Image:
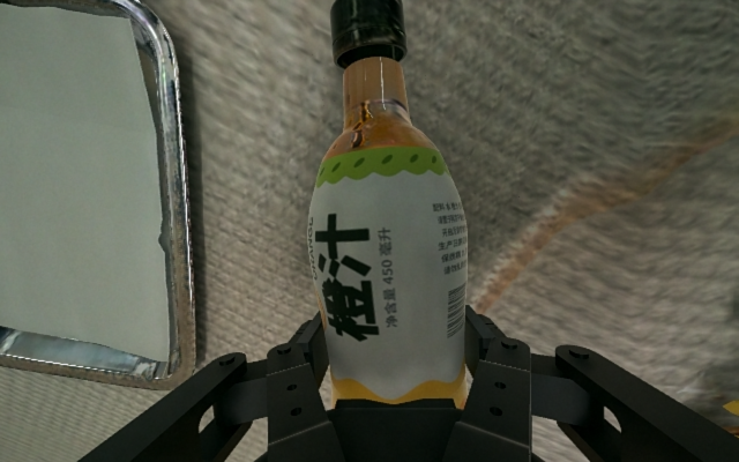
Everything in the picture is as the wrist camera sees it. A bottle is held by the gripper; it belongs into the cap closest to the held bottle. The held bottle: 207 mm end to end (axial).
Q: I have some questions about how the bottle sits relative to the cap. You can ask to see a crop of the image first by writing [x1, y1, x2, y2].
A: [210, 0, 520, 310]
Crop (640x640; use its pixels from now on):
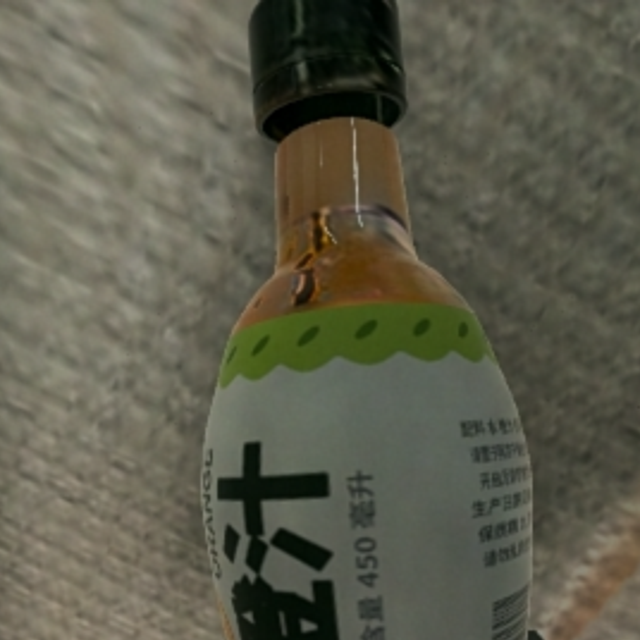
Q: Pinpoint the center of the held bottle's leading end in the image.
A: (336, 155)
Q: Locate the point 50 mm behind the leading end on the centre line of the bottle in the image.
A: (355, 391)
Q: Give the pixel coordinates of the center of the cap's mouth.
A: (331, 122)
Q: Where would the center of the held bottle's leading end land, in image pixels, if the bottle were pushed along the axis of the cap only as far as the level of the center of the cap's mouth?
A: (333, 125)
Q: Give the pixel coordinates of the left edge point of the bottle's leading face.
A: (275, 162)
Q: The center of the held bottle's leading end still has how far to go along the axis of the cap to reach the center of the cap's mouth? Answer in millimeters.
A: 6 mm
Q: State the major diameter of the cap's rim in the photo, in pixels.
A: 139 px
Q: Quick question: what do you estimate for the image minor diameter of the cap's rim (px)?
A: 52 px
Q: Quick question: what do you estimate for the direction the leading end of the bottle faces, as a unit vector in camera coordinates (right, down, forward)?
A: [-0.09, -0.99, -0.06]
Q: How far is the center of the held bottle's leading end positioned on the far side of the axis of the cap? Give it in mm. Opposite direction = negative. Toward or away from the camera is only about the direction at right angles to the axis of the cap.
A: 2
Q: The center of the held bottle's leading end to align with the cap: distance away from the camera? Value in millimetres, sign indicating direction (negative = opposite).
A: -2
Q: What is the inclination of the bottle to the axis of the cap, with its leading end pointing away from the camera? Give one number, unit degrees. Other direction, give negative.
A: 12
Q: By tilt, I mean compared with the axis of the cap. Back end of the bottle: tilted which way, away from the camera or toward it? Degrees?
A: Toward the camera, 12°
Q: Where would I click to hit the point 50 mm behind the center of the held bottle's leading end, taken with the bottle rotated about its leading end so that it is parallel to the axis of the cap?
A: (357, 390)
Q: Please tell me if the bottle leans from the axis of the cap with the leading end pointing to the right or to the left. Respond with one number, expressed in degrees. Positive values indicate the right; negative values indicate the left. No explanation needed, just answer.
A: 0
